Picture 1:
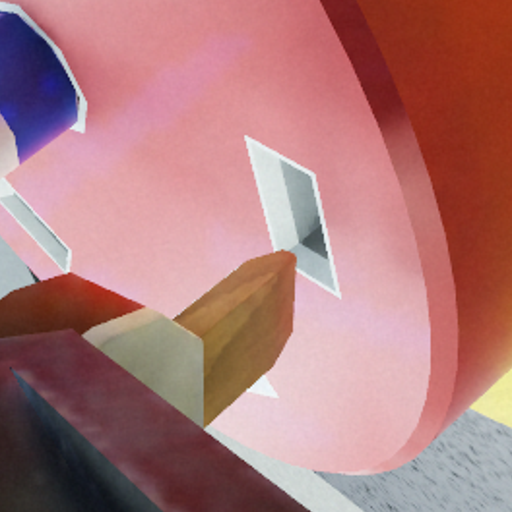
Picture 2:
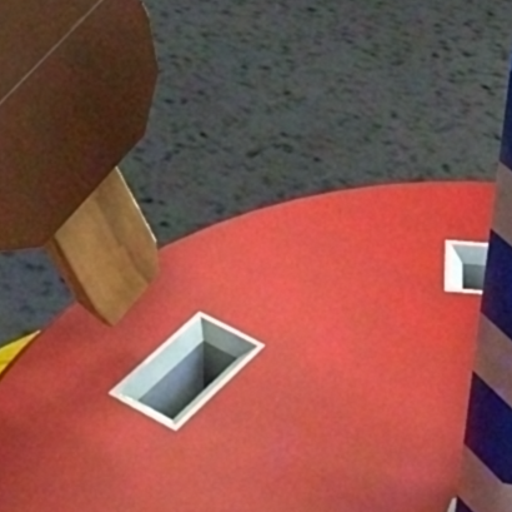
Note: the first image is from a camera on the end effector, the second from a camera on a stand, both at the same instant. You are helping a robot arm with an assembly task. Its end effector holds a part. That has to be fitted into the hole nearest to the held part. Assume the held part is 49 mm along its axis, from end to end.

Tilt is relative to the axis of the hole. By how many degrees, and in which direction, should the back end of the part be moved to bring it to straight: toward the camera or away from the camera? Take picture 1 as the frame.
20°, away from the camera

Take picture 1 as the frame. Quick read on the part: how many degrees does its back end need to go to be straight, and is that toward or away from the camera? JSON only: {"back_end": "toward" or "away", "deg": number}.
{"back_end": "away", "deg": 20}

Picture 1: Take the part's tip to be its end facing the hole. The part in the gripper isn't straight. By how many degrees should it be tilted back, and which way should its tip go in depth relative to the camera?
20°, tip toward the camera

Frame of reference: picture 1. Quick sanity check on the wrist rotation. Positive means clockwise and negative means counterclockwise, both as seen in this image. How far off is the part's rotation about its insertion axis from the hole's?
3°

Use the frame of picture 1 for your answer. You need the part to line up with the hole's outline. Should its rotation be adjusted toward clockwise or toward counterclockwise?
It should be adjusted toward counterclockwise.

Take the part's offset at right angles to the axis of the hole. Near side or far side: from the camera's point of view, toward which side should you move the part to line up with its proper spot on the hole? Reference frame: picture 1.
Far side

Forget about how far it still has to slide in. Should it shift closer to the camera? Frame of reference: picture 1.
No

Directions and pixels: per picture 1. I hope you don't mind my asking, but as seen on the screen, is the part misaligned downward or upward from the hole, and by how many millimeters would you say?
Downward, 4.1 mm

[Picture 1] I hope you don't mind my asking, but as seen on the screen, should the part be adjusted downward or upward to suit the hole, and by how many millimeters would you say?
Upward, 4.1 mm
